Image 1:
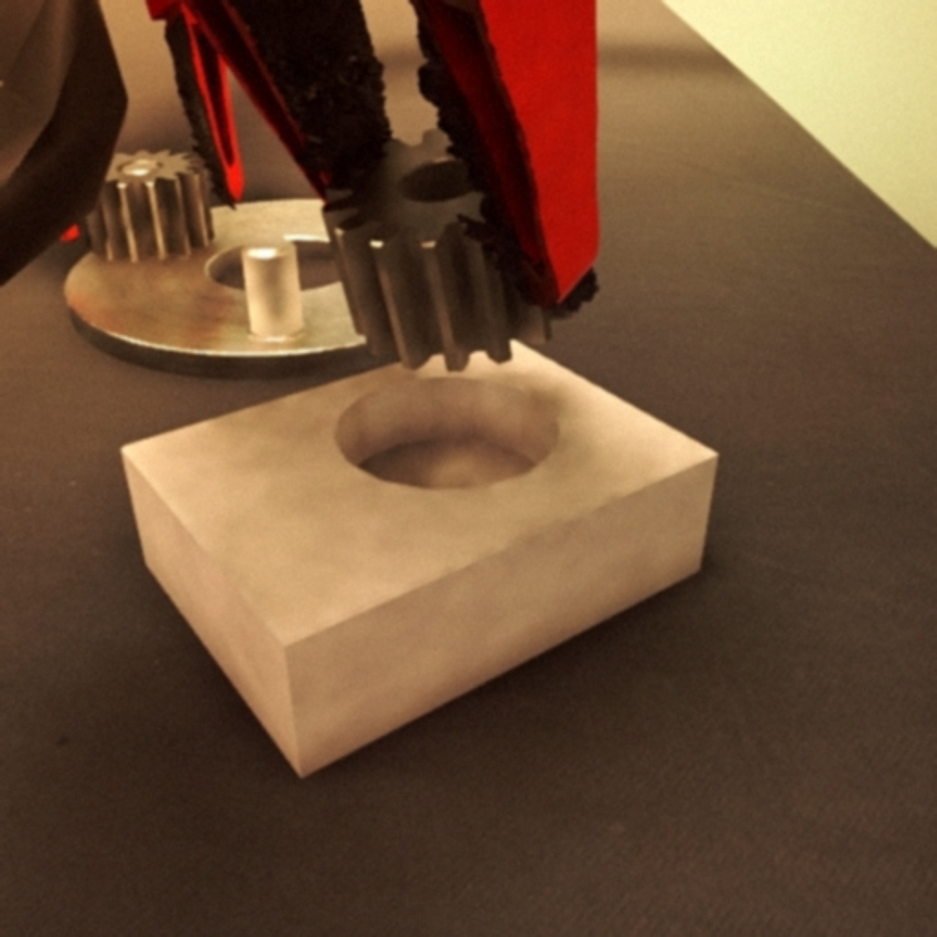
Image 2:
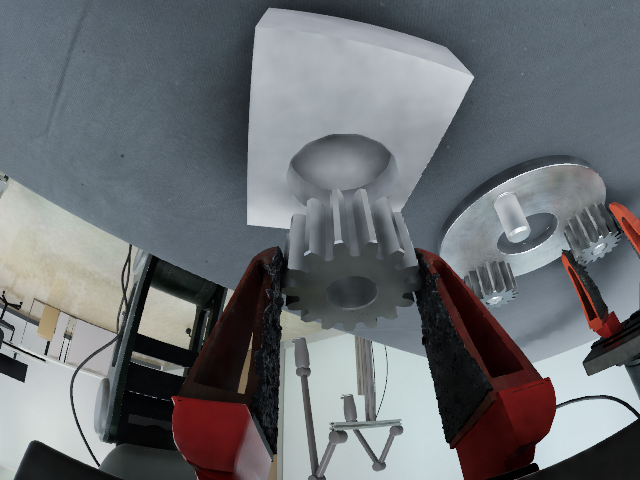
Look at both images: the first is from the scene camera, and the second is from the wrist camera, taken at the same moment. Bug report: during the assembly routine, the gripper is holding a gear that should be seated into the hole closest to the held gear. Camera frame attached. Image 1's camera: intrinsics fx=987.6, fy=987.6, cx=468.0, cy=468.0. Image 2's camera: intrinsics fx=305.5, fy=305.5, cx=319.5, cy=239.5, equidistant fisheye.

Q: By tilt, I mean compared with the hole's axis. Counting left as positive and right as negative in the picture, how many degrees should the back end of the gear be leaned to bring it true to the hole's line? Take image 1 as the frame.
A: -9.4°

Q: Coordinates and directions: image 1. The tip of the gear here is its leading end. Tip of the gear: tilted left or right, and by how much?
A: Right by 9.4°

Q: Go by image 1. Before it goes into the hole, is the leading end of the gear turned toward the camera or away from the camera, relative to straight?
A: away

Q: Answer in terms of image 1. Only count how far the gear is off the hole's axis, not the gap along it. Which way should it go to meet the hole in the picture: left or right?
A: Left

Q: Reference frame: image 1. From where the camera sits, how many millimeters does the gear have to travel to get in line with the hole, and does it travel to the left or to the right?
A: 4 mm, to the left

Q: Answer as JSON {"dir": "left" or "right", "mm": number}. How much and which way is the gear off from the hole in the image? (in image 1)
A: {"dir": "right", "mm": 4}

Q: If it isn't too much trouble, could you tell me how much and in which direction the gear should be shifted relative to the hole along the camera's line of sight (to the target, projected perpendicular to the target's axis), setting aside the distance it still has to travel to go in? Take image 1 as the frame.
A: 5 mm toward the camera

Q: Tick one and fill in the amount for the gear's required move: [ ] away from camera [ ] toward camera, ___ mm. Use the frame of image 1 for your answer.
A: Toward camera, 5 mm
